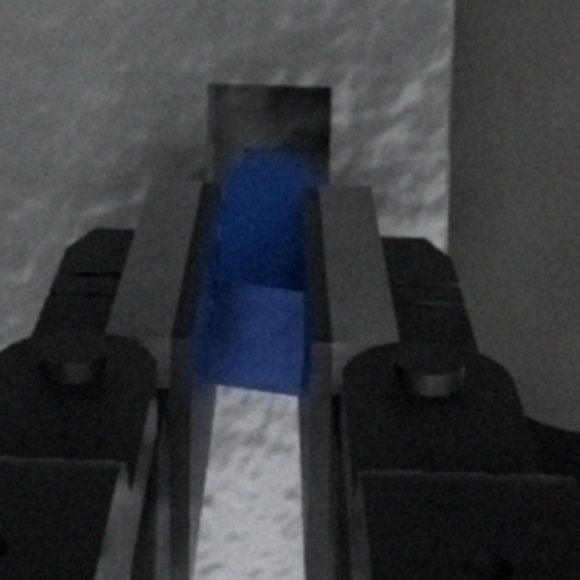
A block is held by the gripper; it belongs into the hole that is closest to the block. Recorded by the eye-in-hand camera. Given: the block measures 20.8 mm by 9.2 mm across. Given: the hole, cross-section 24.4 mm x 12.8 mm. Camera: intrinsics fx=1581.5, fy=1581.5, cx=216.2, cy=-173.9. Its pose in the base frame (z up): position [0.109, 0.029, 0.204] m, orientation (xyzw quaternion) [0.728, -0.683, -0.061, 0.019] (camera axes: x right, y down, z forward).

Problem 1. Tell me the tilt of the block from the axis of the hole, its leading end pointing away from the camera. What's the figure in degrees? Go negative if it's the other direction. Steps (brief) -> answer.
Leading end at [262, 235]
20 mm back along its center line: [258, 313]
If it were straight, that would be at [255, 315]
The difference has a component of 2.6 px closer to the camera
At about 10.47 px/mm, that's 2.6 / 10.47 = 0.2 mm
Its back end leans asin(0.2 / 20) = 1° that way, so its leading end points farther from the camera
Answer: 1

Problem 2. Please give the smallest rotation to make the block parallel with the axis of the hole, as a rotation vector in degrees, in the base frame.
[-1, -1, 0]

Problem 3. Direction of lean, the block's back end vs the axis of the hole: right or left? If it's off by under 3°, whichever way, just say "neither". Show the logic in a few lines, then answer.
Leading end at [262, 235]
20 mm back along its center line: [258, 313]
If it were straight, that would be at [255, 315]
The difference has a component of 3.1 px right
At about 10.95 px/mm, that's 3.1 / 10.95 = 0.3 mm
Its back end leans asin(0.3 / 20) = 1° that way, so its leading end points left
Answer: neither

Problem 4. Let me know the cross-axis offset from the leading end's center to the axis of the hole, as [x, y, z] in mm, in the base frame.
[3.6, -0.2, 0.0]

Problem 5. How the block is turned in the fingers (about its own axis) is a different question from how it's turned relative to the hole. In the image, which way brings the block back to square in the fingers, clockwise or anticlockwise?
anticlockwise

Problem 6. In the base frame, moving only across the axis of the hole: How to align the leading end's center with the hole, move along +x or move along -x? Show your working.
Move right ≈ 0.2 mm, along [-0.03, -1.00, 0.00]
Move farther from the camera ≈ -3.6 mm, along [-1.00, 0.03, 0.00]
x: 0.2 × -0.03 + -3.6 × -1.0 = 3.6 mm
Answer: +x

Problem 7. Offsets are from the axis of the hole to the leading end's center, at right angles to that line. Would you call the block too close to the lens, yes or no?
No

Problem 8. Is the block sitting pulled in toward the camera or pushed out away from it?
Pushed out away from the camera, 3.6 mm.

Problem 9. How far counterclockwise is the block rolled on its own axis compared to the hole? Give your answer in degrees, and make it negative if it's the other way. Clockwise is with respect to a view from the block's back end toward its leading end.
-7

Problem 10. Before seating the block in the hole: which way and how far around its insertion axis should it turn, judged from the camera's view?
counterclockwise 7°

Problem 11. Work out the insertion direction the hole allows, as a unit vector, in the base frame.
[0.00, 0.00, -1.00]
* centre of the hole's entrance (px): [267, 199]
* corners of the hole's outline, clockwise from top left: [207, 83], [332, 86], [327, 314], [204, 309]
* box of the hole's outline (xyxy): [204, 83, 332, 314]
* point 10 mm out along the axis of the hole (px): [264, 234]
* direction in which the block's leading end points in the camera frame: [0.05, -0.10, 0.99]

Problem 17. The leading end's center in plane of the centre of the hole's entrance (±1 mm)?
yes
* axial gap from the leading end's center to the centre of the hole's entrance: 0.6 mm
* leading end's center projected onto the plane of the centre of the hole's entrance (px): [263, 232]
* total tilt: 1°
